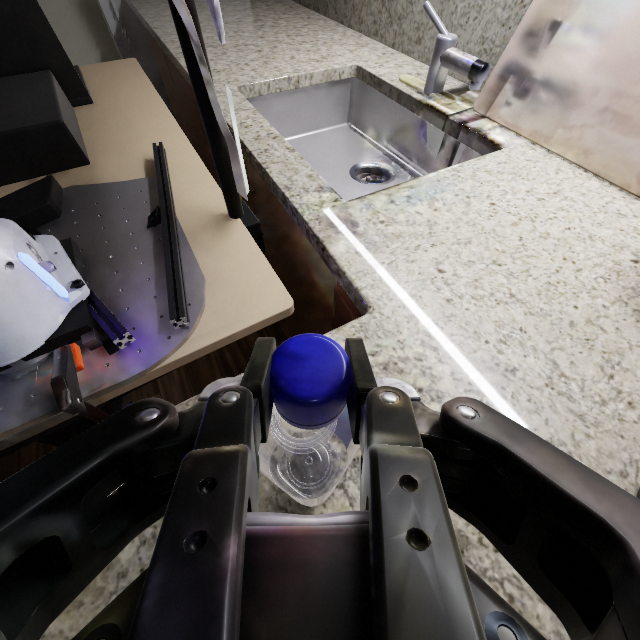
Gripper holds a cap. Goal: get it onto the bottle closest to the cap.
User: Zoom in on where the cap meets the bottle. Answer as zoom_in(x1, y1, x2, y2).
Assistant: zoom_in(230, 340, 380, 490)
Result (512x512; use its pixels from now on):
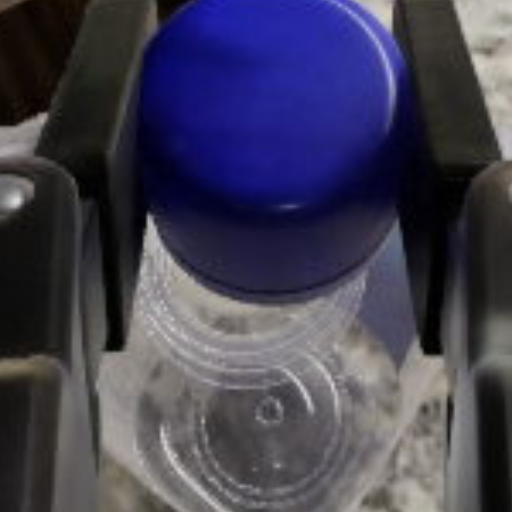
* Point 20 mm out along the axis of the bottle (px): [230, 141]
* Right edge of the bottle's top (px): [337, 189]
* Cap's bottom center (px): [275, 180]
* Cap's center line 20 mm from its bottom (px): [271, 95]

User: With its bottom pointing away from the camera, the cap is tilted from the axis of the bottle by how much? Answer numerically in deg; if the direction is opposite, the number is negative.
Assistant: -6

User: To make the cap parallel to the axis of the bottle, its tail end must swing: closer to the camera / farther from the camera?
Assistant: Closer
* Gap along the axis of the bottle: 8 mm

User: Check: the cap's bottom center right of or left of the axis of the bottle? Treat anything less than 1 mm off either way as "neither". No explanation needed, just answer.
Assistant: Right

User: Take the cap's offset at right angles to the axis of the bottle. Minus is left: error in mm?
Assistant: 5 mm
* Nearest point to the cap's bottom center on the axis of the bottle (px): [236, 178]
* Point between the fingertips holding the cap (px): [272, 66]
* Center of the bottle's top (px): [239, 201]
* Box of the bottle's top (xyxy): [140, 109, 338, 303]

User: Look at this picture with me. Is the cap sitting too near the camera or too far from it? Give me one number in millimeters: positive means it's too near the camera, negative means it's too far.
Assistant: +1 mm

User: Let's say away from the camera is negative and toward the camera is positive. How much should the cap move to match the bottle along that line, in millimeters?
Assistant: -1 mm
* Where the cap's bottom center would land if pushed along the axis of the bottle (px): [276, 202]
